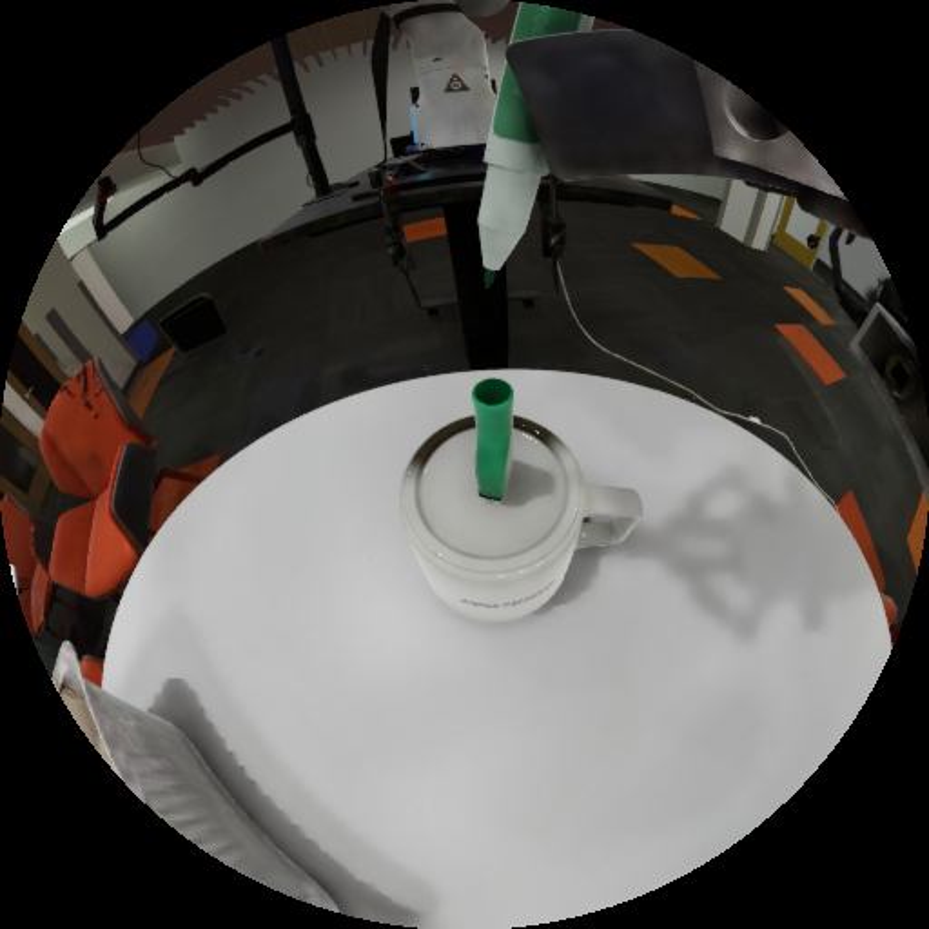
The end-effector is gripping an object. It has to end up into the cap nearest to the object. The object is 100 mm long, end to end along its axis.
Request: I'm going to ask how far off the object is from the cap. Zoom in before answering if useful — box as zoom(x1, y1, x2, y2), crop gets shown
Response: zoom(220, 170, 590, 540)
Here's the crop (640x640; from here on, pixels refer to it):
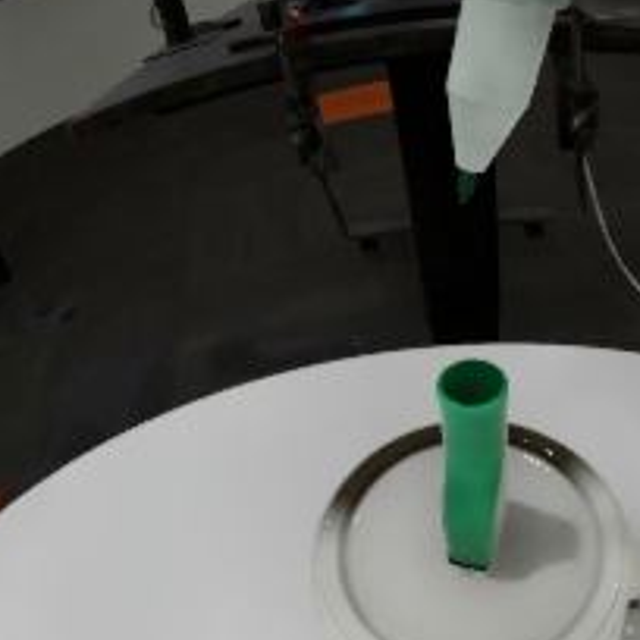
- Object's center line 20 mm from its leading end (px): [500, 39]
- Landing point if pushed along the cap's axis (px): [472, 382]
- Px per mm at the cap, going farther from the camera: 4.8
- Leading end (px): [461, 205]
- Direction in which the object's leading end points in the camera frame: [-0.15, 0.50, 0.85]
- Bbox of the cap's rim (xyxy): [441, 360, 503, 405]
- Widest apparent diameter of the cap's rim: 62 px
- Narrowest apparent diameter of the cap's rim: 45 px

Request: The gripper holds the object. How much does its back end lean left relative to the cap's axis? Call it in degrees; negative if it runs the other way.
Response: -15
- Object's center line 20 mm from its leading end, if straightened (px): [446, 35]

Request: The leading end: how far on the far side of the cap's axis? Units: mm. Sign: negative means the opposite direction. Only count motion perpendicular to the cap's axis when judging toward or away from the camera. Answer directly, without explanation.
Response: -0.1
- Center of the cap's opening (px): [472, 382]
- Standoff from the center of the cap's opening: 29.7 mm
